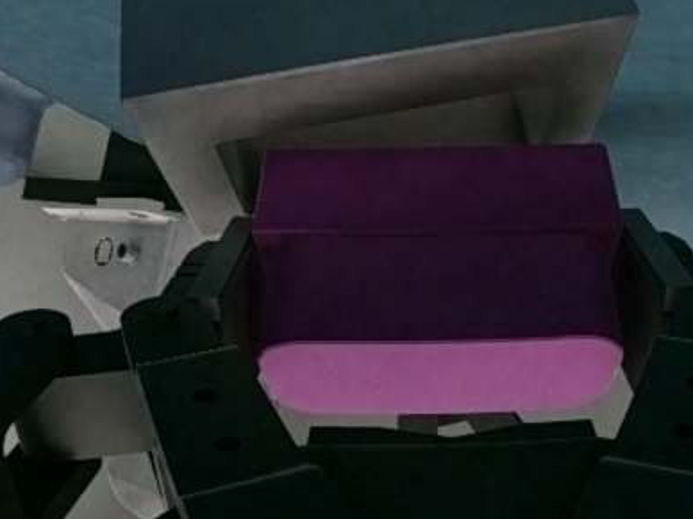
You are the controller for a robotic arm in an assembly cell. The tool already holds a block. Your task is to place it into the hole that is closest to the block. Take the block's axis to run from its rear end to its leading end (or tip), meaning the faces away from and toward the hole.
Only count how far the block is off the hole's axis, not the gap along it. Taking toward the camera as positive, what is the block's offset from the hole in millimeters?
-2.2 mm
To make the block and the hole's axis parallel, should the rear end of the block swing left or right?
Right
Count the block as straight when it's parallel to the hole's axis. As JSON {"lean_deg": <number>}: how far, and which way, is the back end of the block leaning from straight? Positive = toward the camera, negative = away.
{"lean_deg": 15}
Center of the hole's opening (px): (390, 155)
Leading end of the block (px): (436, 199)
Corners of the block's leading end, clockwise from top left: (263, 147), (607, 141), (583, 241), (286, 247)
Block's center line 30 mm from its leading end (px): (440, 335)
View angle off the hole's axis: 63 degrees
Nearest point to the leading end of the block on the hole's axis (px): (401, 202)
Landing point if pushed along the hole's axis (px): (424, 153)
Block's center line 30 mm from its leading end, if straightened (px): (471, 347)
